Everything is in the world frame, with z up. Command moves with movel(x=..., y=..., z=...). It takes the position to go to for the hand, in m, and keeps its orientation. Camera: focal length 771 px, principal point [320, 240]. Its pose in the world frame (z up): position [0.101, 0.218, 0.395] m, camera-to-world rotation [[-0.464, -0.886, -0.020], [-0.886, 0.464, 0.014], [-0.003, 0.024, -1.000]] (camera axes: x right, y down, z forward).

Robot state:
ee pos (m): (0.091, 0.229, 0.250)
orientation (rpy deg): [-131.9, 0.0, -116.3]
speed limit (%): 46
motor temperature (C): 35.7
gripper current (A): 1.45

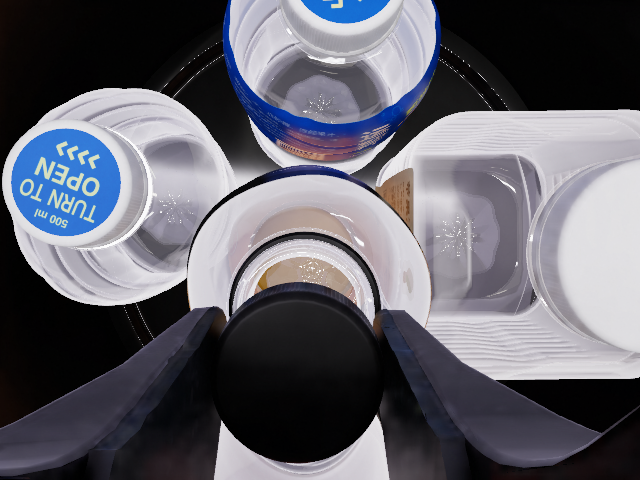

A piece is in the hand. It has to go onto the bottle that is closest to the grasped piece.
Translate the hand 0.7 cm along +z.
movel(x=0.091, y=0.229, z=0.257)
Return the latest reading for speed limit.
46%
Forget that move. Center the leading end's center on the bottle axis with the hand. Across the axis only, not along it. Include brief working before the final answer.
Now at (0.091, 0.229, 0.250)
Move by (0.007, -0.004, 0.000)
x: 0.091 + 0.007 = 0.098
y: 0.229 - 0.004 = 0.225
z: 0.250 + 0.000 = 0.250
Final answer: movel(x=0.098, y=0.225, z=0.250)
